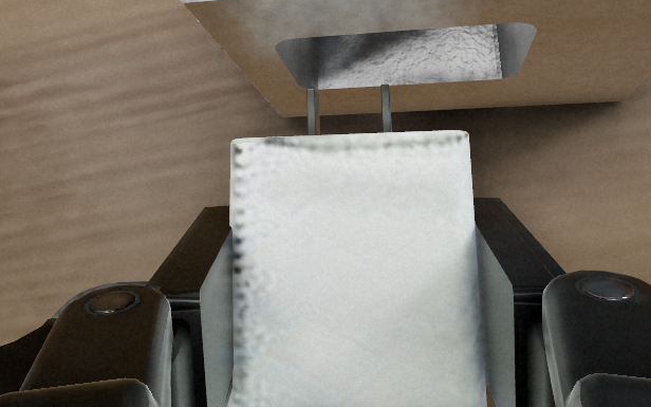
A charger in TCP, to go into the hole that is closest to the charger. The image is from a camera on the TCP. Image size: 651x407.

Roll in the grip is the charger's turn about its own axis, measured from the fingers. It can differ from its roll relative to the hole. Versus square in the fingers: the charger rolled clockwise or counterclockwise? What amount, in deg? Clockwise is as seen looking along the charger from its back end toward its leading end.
counterclockwise, 6°
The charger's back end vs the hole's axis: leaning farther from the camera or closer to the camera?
farther
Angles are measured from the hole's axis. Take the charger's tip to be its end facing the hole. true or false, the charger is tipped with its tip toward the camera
true
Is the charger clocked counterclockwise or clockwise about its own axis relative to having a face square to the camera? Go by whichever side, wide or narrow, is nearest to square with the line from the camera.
counterclockwise
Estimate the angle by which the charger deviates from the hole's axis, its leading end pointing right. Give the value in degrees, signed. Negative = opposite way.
0
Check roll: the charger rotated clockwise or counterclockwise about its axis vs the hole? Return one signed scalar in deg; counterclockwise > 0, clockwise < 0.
-1
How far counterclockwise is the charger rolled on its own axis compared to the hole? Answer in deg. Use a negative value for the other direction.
-1
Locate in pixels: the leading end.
(348,88)
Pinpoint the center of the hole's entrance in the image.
(403,60)
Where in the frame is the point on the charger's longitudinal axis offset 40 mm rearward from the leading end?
(357,334)
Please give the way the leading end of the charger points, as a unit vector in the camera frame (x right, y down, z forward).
[-0.02, -0.98, 0.21]
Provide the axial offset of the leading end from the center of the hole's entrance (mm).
4.9 mm
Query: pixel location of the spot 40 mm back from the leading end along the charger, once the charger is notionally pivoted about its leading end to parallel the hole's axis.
(354,339)
